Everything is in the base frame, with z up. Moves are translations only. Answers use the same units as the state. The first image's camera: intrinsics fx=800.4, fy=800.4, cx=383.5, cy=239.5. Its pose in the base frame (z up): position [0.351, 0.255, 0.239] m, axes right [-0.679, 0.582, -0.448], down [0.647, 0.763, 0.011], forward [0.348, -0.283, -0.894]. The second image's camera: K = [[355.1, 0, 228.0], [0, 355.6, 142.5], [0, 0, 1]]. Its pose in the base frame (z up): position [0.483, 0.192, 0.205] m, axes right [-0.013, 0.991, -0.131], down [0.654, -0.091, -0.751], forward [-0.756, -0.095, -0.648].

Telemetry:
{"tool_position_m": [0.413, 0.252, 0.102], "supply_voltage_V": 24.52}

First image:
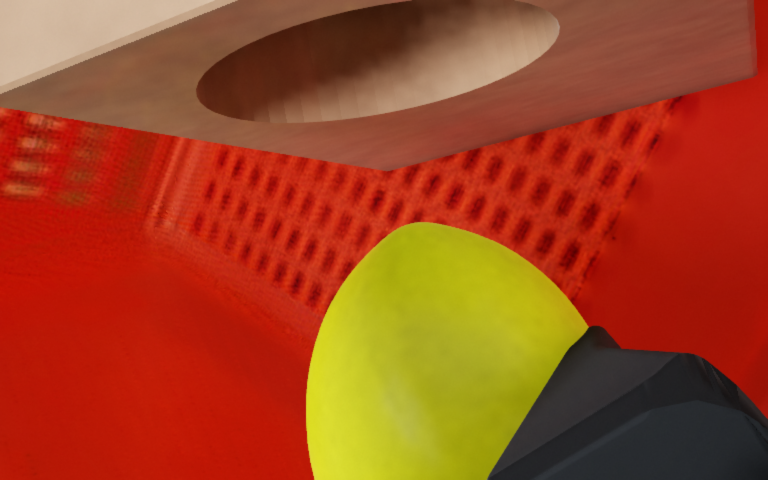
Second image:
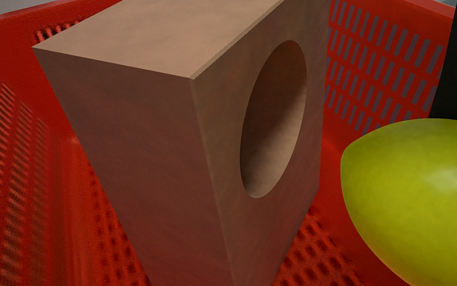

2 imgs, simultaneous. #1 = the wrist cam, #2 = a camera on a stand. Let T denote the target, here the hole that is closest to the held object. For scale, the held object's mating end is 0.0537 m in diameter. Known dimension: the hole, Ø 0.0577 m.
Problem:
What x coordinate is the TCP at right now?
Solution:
0.413 m

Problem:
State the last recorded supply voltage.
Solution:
24.52 V

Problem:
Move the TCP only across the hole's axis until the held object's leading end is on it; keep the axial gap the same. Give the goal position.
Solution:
[0.412, 0.253, 0.107]
